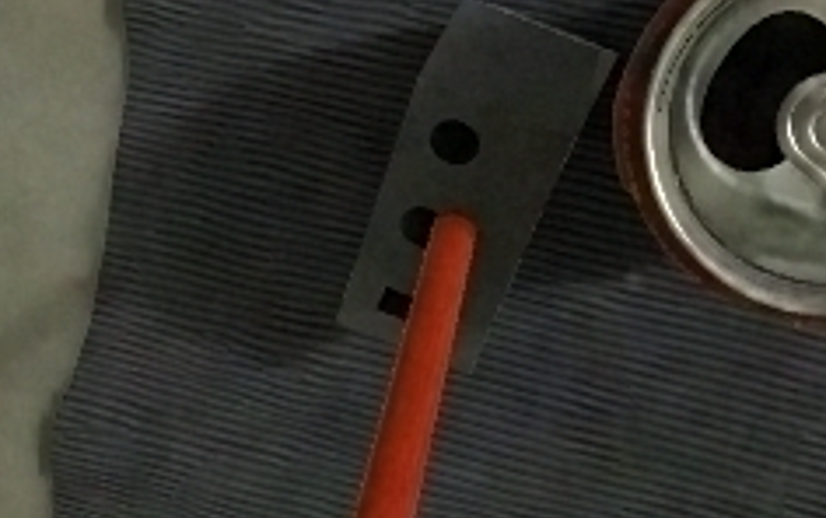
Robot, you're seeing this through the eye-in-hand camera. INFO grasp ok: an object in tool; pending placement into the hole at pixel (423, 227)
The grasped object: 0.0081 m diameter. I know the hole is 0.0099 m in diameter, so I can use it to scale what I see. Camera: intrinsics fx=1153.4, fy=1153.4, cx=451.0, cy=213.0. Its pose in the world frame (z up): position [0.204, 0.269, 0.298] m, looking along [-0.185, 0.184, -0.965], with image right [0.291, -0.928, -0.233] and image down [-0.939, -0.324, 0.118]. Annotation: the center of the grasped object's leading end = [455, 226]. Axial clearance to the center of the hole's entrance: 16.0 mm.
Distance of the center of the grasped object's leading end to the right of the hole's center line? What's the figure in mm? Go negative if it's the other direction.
5.7
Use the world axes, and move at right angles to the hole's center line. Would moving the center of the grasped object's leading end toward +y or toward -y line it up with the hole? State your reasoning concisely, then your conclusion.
Move to the right ≈ -5.7 mm, along [-0.11, -0.98, -0.17]
Move further from the camera ≈ 14.7 mm, along [-0.91, 0.17, -0.39]
y: -5.7 × -0.98 + 14.7 × 0.17 = 8.1 mm
Final answer: +y
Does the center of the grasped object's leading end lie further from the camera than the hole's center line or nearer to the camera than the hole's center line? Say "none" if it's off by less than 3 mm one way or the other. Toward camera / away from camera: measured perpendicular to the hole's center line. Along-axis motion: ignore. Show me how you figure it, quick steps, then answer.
Leading end at [455, 226], hole at [423, 227]
Gap along the axis ≈ 16.0 mm
Pushed straight in, it lands at [473, 183]
Its miss has a component of 60.3 px nearer to the camera
Scale that way ≈ 4.11 px/mm
Offset = 60.3 / 4.11 = 14.7 mm
Final answer: nearer
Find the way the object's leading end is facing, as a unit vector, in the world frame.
[0.43, 0.20, -0.88]
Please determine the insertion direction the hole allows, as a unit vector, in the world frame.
[0.41, 0.11, -0.91]
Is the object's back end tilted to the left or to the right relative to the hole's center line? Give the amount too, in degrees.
right, 5 degrees
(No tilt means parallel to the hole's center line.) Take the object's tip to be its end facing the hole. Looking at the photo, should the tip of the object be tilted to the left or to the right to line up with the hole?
To the right.
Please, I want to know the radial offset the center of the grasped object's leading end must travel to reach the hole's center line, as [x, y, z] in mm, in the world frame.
[-12.7, 8.0, -4.7]
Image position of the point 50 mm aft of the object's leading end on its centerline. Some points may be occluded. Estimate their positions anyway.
[407, 419]
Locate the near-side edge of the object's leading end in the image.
[462, 210]
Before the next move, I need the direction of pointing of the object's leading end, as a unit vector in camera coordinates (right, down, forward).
[0.14, -0.57, 0.81]
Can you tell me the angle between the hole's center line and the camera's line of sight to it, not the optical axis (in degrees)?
36 degrees
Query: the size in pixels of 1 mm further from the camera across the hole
4.0
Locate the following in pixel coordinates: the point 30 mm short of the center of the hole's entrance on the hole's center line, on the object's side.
[382, 315]
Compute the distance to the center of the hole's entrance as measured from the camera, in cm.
23.5 cm
